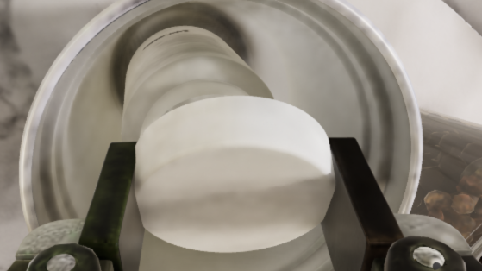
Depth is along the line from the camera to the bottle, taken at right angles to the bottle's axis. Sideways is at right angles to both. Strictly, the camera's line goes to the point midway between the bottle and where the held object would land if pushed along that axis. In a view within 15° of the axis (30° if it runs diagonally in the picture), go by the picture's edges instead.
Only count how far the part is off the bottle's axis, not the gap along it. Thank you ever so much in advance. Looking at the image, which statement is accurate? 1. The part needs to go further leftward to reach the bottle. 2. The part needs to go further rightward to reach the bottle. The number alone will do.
1
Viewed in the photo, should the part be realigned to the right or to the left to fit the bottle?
Left
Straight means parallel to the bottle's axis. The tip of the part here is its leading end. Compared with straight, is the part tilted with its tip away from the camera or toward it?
It's tilted with its tip toward the camera.
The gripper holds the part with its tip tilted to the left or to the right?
The tip is tilted to the right.
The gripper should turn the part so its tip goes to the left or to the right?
So the tip goes to the left.
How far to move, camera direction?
7.4 mm away from the camera.
